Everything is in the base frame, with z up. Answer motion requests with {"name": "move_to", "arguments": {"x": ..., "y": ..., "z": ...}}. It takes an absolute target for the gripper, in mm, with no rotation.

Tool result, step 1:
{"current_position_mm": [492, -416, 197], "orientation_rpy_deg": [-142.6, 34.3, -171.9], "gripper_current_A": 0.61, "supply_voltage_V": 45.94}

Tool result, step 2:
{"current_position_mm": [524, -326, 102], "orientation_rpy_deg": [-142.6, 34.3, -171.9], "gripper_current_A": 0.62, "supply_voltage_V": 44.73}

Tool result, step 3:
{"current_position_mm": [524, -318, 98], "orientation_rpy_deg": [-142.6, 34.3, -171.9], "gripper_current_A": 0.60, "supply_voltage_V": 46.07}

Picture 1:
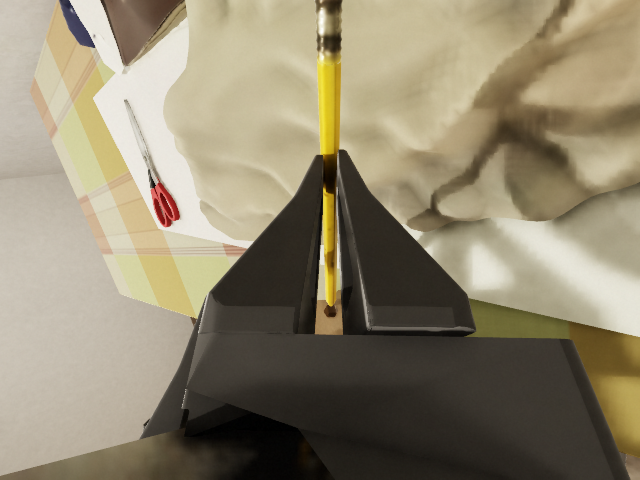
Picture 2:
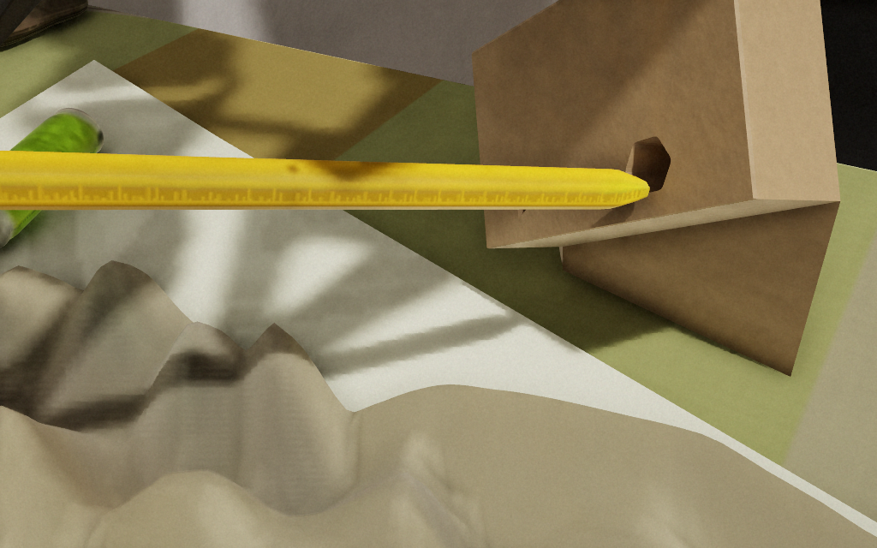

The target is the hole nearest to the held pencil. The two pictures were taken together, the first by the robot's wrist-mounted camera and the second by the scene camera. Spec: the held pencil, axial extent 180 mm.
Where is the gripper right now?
[524, -318, 98]
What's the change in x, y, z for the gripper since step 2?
[0, 8, -4]
